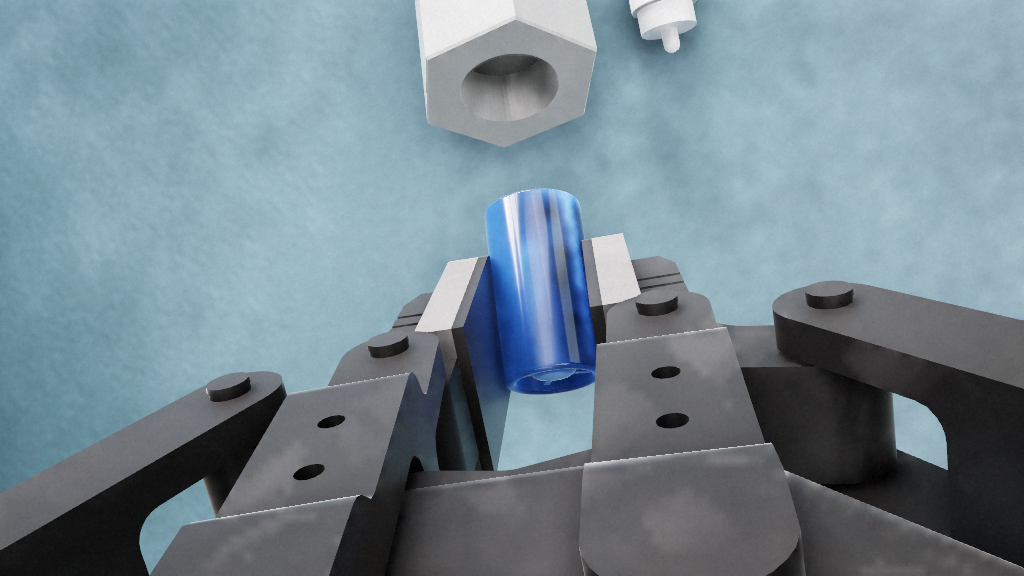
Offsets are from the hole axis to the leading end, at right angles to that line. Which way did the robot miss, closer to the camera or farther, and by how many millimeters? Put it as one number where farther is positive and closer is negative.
-5.0 mm

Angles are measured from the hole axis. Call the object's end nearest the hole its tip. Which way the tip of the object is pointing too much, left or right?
It points too much to the right.

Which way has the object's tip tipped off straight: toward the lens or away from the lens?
Toward the lens, by 7°.

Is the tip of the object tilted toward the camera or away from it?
toward

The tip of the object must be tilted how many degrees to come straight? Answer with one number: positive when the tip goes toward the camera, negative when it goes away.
-7°
